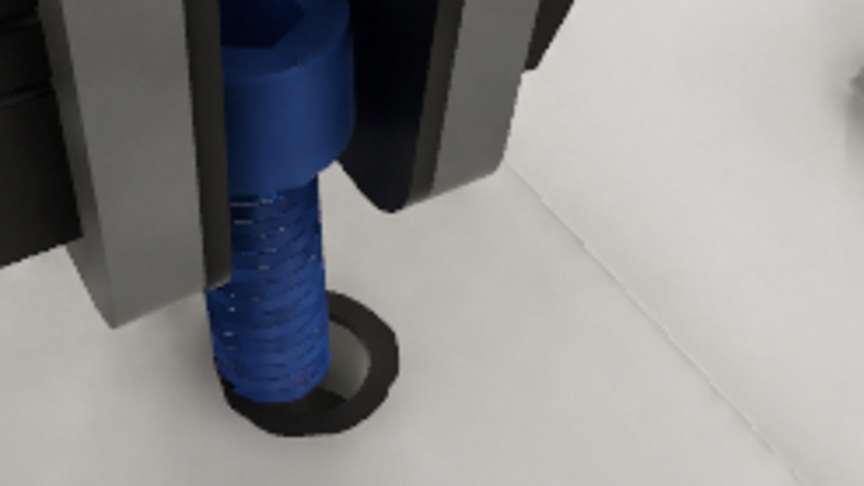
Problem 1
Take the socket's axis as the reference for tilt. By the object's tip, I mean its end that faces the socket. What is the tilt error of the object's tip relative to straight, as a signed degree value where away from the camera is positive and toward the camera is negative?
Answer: -6°

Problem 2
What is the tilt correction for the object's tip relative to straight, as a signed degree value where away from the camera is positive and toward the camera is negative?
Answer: +6°

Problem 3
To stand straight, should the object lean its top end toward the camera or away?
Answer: toward

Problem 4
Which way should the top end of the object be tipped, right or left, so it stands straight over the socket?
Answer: It should be tipped right.

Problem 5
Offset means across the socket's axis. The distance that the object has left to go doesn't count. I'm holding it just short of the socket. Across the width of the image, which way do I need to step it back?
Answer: To the right.
